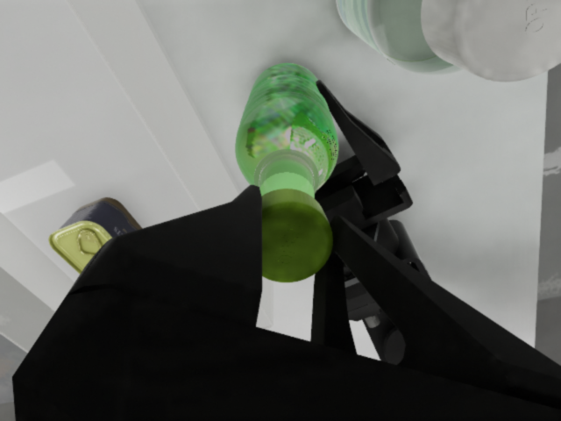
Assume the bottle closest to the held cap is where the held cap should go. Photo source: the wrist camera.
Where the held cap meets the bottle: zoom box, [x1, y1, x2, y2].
[200, 120, 380, 300]
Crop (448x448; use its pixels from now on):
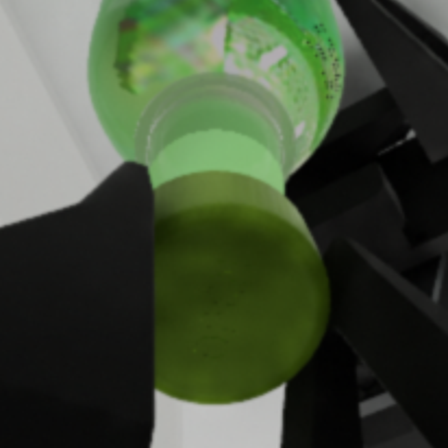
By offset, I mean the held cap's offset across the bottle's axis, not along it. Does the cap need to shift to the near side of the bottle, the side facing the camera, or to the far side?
far
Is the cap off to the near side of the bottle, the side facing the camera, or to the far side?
near
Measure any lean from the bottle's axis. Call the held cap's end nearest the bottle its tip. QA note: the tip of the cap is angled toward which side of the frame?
Left
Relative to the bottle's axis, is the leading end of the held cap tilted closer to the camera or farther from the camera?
farther
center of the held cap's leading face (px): [212, 269]
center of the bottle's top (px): [214, 191]
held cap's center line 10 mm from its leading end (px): [218, 301]
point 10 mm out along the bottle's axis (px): [214, 222]
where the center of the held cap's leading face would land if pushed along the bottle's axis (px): [214, 156]
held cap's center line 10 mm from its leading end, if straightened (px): [211, 314]
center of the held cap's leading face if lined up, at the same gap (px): [212, 308]
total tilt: 13.8°
